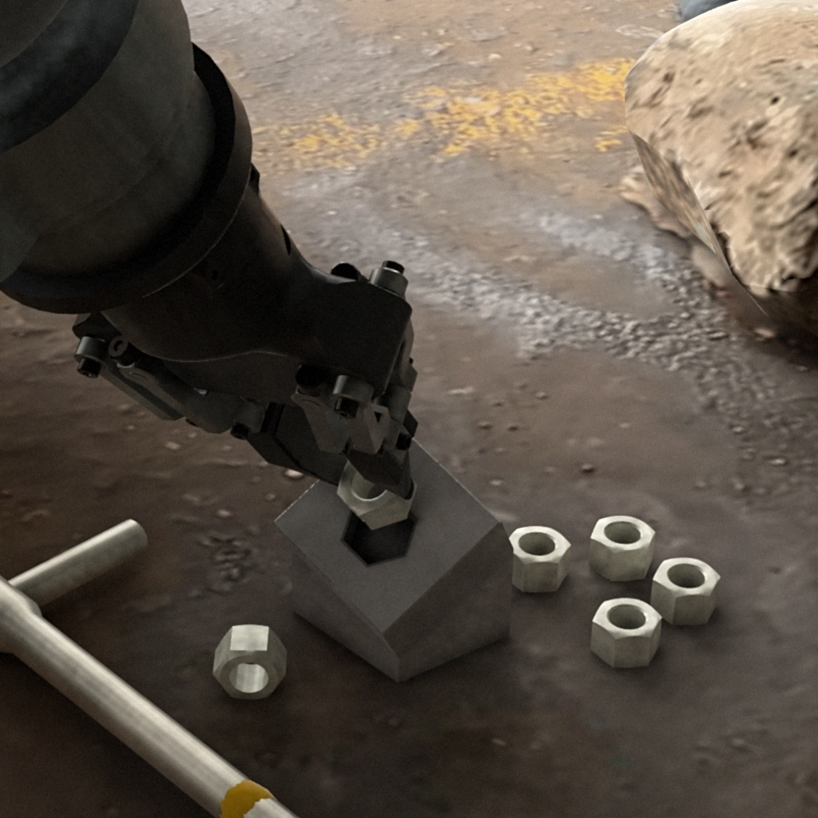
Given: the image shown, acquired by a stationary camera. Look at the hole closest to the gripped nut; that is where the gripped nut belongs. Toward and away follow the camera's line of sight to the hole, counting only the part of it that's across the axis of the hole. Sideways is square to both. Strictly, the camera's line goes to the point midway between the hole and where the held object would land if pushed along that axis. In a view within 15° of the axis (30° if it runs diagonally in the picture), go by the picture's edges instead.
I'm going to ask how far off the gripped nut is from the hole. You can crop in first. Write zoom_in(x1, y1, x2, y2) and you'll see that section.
zoom_in(290, 390, 490, 590)
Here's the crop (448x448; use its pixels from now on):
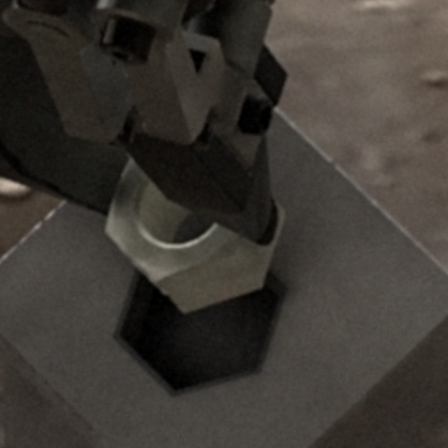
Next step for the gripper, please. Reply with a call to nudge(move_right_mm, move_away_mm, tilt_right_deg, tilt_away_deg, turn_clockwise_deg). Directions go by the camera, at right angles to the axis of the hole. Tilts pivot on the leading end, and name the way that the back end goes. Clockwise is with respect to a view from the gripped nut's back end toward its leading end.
nudge(-6.5, -5.7, 5, -6, 0)
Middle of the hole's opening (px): (200, 313)
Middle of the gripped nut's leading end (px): (213, 242)
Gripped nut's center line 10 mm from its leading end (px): (189, 214)
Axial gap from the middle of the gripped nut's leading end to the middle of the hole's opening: 5.5 mm
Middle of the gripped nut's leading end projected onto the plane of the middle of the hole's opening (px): (221, 256)
